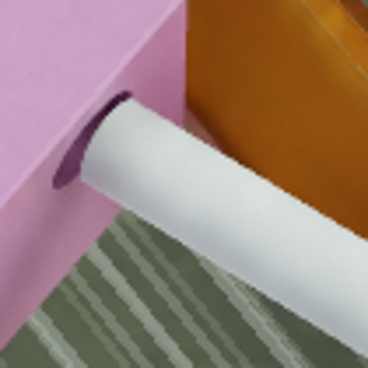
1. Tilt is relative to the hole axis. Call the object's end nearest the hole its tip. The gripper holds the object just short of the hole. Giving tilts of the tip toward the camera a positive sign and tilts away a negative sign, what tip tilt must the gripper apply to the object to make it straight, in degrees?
+7°
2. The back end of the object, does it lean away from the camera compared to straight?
No
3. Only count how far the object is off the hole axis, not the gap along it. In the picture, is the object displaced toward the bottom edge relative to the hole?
No
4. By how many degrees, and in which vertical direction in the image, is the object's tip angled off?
6° down
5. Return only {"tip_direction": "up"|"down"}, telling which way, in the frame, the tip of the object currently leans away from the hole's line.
{"tip_direction": "down"}
